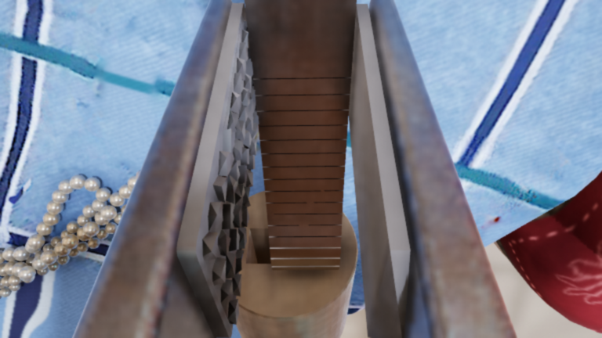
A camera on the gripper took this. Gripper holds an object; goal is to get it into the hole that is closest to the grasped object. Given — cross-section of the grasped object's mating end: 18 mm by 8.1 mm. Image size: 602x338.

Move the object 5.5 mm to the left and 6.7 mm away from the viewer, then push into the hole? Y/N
No. Swing the object's back end 13° toward the viewer, pivoting on its leading end. Then make that move, and guide it straight in.
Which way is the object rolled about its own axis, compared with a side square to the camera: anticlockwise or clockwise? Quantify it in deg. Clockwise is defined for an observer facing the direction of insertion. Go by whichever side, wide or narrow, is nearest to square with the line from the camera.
Clockwise, 1°
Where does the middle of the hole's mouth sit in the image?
(284, 245)
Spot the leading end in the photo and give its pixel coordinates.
(305, 266)
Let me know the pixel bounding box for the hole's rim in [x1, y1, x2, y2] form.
[245, 228, 322, 264]
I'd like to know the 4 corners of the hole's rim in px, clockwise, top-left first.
(249, 228), (321, 229), (322, 264), (245, 263)
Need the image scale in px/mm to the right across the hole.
3.5
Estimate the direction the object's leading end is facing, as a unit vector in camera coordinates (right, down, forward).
[0.02, 0.78, 0.63]
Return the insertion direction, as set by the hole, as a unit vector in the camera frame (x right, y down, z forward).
[0.02, 0.61, 0.79]
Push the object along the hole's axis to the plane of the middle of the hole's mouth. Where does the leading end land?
(305, 266)
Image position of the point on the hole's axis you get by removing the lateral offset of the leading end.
(284, 245)
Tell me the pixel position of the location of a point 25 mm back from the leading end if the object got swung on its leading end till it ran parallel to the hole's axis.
(304, 219)
